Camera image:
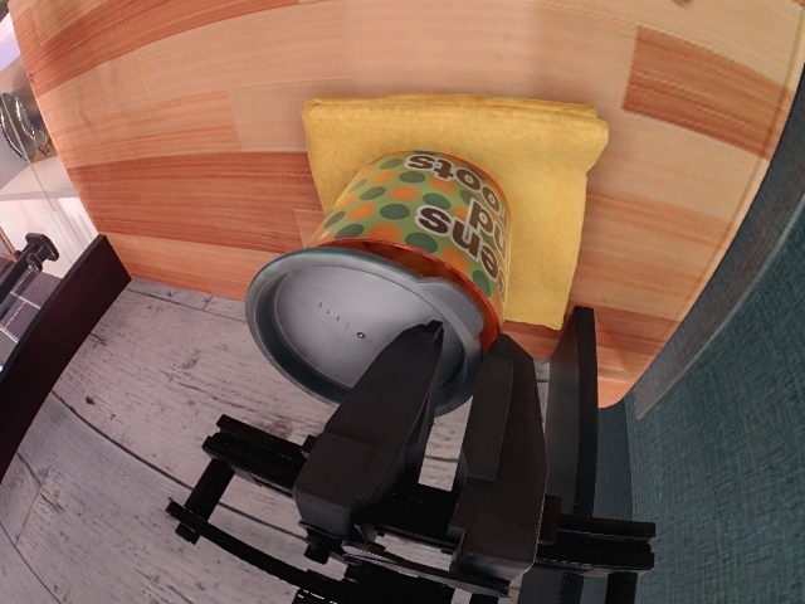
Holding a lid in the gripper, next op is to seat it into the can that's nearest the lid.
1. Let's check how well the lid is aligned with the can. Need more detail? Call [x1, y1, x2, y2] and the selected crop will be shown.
[190, 120, 660, 590]
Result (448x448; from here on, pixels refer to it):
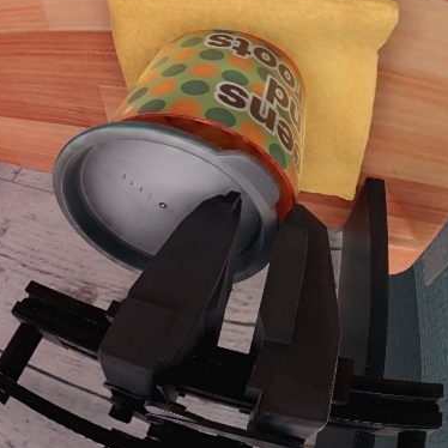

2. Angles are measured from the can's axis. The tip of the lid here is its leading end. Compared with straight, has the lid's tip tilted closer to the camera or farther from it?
Farther from the camera.
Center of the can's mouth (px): (188, 199)
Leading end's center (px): (165, 207)
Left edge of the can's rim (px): (93, 161)
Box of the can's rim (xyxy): [93, 117, 292, 254]
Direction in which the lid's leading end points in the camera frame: [0.23, -0.67, 0.71]
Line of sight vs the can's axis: 54 degrees
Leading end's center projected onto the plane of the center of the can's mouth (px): (171, 192)
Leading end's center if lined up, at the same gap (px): (182, 214)
